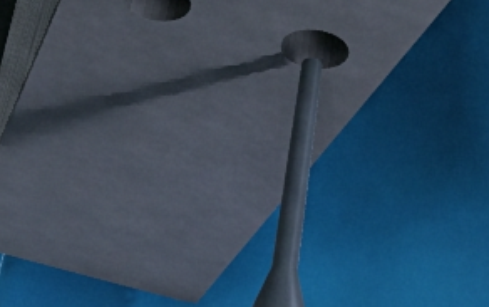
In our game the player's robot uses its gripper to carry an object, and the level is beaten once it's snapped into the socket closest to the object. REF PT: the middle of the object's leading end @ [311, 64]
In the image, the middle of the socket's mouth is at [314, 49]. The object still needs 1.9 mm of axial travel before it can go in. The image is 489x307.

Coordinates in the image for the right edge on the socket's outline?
[349, 54]

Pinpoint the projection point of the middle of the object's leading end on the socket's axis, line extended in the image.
[312, 63]

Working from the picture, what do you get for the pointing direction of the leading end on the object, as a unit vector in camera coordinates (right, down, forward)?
[0.13, -0.83, 0.54]

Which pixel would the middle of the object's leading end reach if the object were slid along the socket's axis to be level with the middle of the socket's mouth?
[313, 50]

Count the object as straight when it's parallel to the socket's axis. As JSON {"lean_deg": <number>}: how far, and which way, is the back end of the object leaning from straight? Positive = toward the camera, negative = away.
{"lean_deg": 5}

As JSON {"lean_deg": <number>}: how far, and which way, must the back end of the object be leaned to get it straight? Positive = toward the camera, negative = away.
{"lean_deg": -5}

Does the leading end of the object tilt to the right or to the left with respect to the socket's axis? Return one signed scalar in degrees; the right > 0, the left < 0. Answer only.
0

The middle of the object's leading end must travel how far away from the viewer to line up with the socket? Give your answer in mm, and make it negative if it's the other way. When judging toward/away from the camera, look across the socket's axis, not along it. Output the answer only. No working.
0

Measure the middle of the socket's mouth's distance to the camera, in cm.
18.0 cm

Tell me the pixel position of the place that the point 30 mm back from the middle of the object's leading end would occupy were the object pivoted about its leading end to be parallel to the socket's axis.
[280, 299]

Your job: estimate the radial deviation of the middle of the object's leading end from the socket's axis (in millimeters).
0 mm
